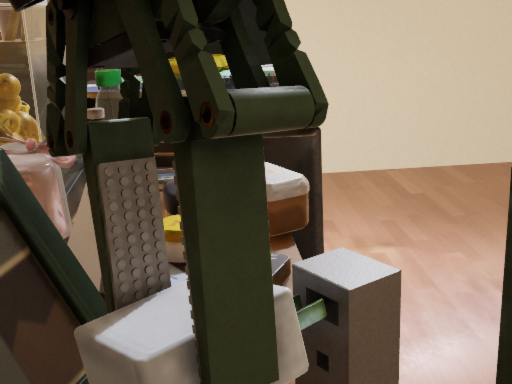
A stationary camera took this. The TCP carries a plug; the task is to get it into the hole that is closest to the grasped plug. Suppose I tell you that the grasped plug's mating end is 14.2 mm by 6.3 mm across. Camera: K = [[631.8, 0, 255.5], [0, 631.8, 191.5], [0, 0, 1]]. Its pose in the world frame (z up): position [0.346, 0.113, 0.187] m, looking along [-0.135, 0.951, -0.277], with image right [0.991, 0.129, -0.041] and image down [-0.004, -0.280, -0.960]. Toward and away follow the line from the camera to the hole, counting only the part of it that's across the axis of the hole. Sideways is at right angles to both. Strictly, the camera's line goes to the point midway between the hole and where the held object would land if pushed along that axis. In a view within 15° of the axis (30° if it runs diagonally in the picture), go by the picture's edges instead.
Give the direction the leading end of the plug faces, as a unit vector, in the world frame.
[0.70, 0.71, 0.09]

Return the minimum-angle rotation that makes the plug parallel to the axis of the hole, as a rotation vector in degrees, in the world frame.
[-3, 4, -2]

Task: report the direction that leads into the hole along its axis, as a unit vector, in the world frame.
[0.73, 0.69, 0.00]

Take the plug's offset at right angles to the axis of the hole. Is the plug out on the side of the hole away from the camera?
No

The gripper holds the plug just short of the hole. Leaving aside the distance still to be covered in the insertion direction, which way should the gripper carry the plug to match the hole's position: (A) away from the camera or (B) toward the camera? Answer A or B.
A

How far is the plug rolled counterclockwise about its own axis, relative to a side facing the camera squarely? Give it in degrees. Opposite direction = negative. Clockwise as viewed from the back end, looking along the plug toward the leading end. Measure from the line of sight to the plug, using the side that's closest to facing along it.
-25

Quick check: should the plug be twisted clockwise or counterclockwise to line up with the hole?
clockwise
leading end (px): (312, 304)
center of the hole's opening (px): (321, 306)
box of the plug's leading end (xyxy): [297, 293, 327, 316]
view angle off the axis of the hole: 54°
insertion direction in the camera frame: [0.81, -0.19, 0.55]
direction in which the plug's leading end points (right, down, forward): [0.78, -0.28, 0.55]
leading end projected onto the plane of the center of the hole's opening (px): (321, 301)
